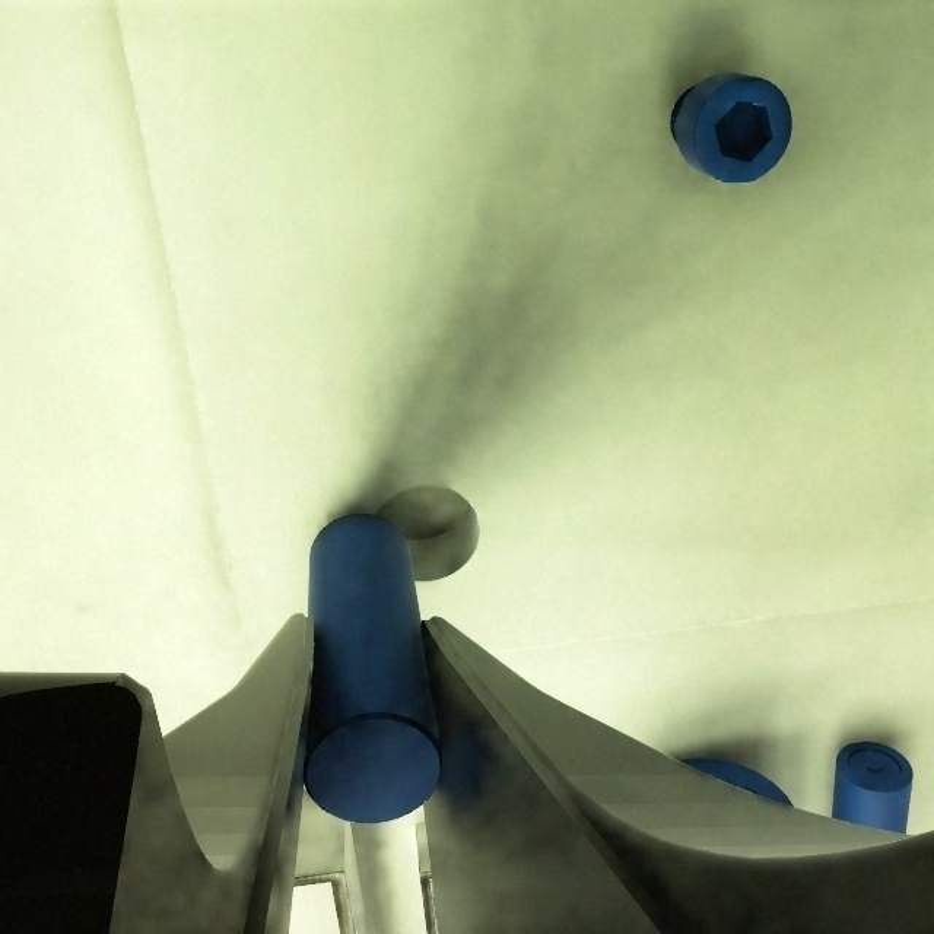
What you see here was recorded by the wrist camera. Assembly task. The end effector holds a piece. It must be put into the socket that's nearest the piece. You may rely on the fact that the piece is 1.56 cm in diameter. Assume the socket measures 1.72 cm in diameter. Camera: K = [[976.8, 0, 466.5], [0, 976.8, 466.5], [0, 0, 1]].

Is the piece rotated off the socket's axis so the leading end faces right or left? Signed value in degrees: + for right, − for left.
-1
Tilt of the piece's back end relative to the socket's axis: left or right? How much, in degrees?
1 deg right
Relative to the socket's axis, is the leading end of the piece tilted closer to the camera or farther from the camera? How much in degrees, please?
1 deg farther
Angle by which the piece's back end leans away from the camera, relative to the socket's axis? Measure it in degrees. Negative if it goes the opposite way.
-1
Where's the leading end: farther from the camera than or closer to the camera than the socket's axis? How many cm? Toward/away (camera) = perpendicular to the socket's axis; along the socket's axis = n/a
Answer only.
0.20 cm farther
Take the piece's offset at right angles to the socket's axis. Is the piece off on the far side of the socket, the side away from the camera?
Yes
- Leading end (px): (360, 556)
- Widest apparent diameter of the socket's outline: 109 px
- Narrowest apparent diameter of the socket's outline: 95 px
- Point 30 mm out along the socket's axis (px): (441, 645)
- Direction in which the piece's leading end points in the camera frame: [-0.13, -0.40, 0.91]
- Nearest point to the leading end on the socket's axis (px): (426, 539)
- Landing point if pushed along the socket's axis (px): (359, 551)
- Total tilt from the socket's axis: 2 deg
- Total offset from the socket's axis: 1.07 cm
